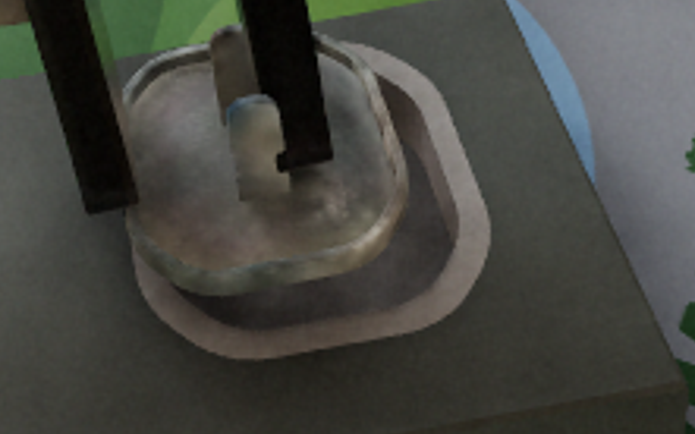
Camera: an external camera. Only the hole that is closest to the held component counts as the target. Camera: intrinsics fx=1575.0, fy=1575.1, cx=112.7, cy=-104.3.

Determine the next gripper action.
Move the held component 4.5 mm right and 1.9 mm farther from the camera. Then push it straight in.
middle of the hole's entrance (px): (295, 185)
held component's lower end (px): (256, 162)
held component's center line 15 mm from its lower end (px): (242, 74)
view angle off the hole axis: 42°
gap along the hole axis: 7.0 mm
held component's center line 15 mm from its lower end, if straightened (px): (243, 75)
